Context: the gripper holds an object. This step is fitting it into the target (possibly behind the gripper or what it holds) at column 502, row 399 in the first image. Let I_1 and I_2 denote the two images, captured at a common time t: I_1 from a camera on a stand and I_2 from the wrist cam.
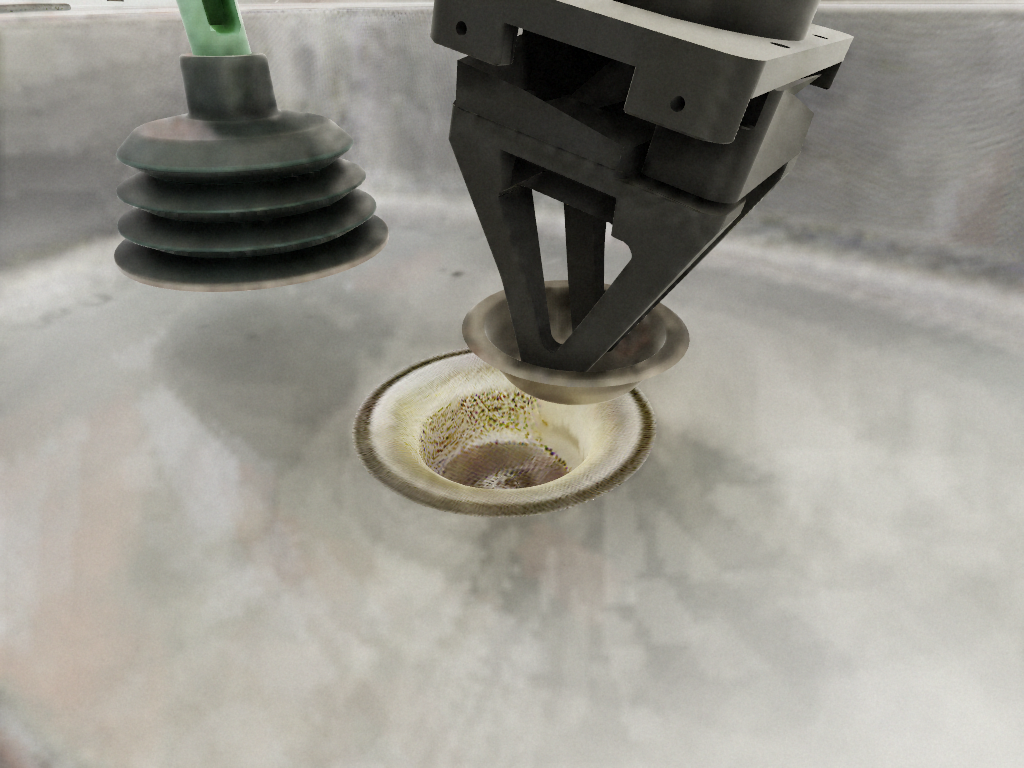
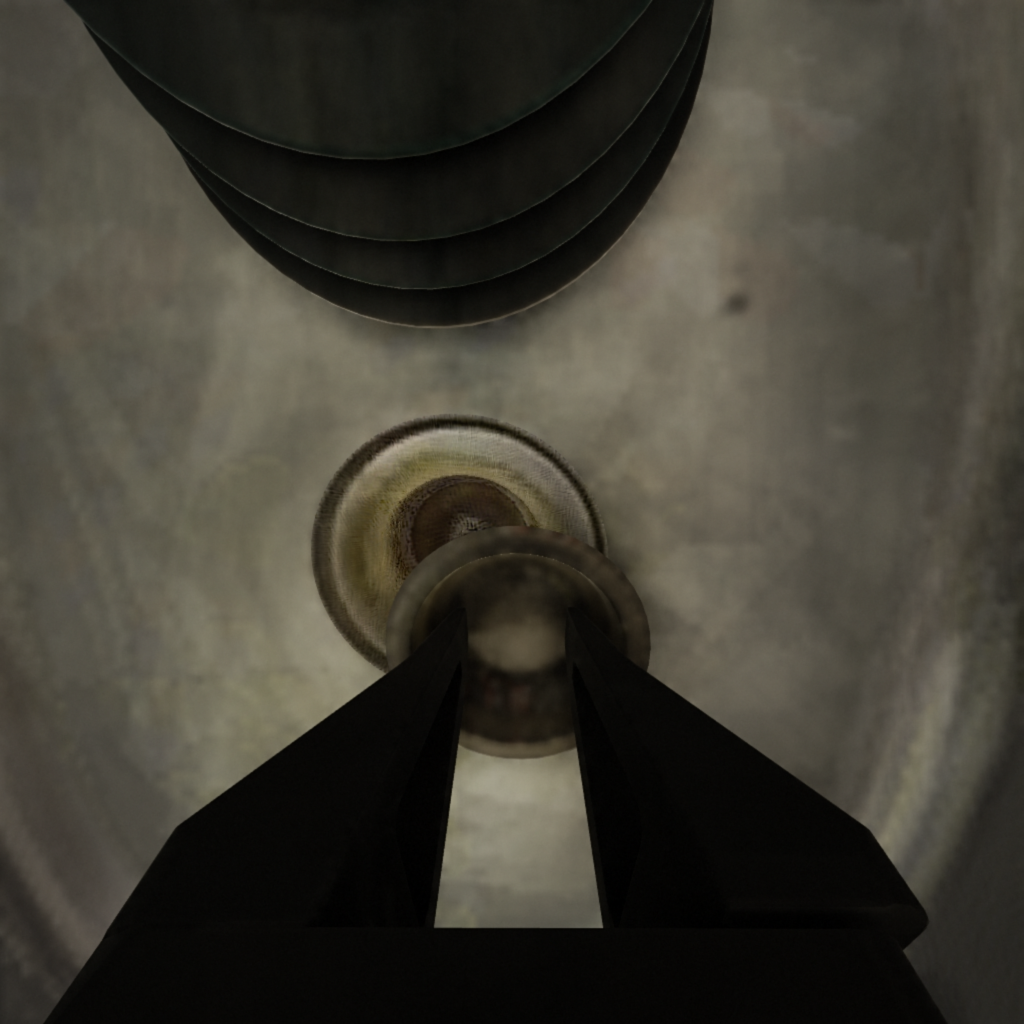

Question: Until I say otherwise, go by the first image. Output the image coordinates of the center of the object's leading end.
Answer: (571, 372)
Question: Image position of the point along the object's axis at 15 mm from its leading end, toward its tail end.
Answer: (574, 331)
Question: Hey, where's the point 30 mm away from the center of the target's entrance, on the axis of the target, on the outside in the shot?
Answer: (500, 312)
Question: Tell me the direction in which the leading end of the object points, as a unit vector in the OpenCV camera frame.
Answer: [-0.01, 0.84, 0.54]
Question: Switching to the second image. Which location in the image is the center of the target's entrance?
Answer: (449, 575)
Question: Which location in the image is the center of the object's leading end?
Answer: (517, 619)
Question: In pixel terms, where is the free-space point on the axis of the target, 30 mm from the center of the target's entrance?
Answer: (426, 624)
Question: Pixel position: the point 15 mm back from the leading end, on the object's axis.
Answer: (516, 648)
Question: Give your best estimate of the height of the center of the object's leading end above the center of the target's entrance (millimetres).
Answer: 3.3 mm
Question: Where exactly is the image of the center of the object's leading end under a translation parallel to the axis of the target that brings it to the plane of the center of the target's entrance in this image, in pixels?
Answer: (517, 614)
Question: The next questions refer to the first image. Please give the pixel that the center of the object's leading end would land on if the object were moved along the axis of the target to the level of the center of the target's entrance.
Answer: (570, 381)
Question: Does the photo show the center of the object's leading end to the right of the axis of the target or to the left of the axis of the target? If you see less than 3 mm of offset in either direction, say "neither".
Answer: Right
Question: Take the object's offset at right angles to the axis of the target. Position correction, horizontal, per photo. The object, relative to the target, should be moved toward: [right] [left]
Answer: Left
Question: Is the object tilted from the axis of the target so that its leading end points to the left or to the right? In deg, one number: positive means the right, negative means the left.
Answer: -1
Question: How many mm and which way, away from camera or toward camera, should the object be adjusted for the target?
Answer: 11.6 mm toward the camera.
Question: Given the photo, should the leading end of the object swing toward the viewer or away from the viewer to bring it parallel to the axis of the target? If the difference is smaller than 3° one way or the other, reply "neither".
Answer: neither
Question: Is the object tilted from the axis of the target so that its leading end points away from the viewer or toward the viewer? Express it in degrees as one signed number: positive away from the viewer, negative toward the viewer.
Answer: +1
